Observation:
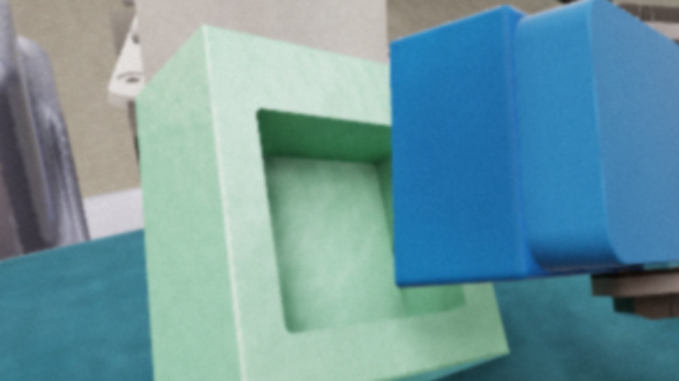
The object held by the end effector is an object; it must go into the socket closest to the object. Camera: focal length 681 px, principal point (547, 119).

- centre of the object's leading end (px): (470, 169)
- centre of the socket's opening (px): (368, 214)
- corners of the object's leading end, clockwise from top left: (388, 38), (525, 84), (538, 276), (393, 288)
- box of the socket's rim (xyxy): [255, 107, 467, 334]
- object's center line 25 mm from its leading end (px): (540, 157)
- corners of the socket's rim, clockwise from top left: (255, 107), (426, 130), (467, 308), (285, 334)
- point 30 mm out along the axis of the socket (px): (428, 178)
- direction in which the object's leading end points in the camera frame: [-0.84, 0.17, 0.51]
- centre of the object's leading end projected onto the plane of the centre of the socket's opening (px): (389, 215)

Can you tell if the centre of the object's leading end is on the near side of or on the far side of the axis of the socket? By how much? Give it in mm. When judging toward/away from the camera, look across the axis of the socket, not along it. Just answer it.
far side, 7.6 mm

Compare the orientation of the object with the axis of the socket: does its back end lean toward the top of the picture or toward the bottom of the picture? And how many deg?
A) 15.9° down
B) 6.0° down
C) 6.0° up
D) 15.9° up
A

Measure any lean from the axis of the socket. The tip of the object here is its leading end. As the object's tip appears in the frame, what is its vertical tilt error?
Tip tilted up

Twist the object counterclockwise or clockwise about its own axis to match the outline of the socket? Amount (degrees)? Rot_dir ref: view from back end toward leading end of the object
clockwise, 0.2°

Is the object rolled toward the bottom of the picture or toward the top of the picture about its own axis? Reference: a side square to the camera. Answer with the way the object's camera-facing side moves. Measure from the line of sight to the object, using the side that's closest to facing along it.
up
